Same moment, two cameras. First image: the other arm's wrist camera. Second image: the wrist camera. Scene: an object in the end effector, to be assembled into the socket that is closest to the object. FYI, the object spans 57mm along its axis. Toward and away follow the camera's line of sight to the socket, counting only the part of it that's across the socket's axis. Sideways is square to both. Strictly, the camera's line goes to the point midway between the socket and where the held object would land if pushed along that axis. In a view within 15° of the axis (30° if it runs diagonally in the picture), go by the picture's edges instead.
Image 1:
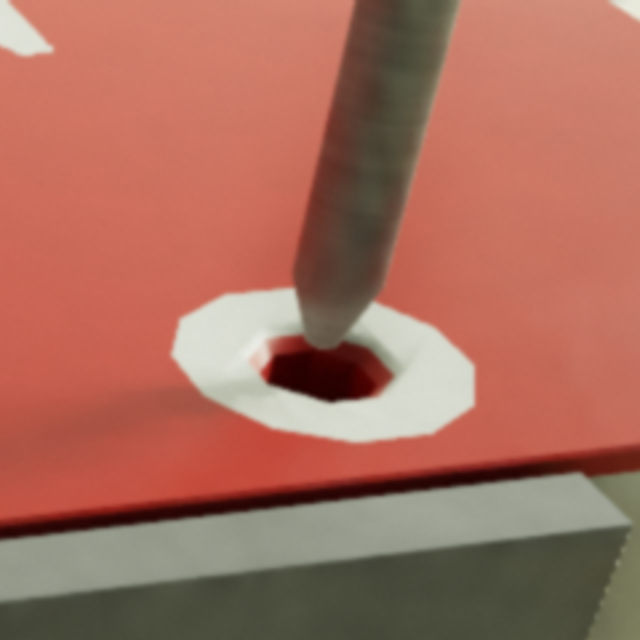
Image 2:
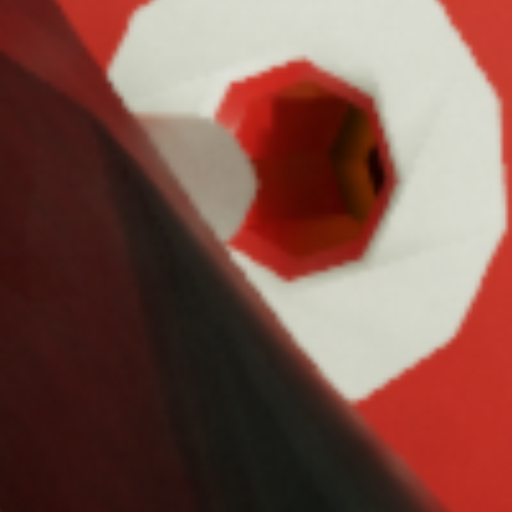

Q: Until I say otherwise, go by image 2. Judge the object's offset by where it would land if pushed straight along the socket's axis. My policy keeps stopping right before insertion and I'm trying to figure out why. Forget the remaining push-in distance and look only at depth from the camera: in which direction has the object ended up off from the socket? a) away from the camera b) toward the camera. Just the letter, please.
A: a
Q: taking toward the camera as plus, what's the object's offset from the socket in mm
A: -1.6 mm
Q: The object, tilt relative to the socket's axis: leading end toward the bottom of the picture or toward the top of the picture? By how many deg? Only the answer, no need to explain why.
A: down, 1°
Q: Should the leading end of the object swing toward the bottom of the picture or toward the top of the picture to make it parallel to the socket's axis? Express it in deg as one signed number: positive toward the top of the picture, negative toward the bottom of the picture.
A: 1
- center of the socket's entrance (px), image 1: (322, 360)
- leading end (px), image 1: (321, 344)
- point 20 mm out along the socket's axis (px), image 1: (393, 80)
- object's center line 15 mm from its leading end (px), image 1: (374, 132)
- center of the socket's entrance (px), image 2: (289, 169)
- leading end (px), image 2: (236, 182)
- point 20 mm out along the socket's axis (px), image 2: (72, 186)
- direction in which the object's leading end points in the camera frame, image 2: [0.48, 0.11, 0.87]
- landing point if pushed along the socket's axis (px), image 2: (257, 180)
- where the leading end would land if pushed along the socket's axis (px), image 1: (314, 370)
